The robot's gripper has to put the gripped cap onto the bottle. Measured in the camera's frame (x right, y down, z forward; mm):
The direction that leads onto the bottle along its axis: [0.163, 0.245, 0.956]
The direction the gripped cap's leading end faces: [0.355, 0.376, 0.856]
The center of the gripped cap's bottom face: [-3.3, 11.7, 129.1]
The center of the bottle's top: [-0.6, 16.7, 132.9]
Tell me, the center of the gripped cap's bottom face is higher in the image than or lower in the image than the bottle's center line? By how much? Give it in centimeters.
higher, 0.4 cm

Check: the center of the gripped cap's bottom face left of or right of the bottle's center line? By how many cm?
left, 0.2 cm

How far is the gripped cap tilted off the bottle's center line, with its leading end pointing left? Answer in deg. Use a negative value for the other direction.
-11

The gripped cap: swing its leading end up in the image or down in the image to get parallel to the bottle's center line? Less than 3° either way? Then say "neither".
up
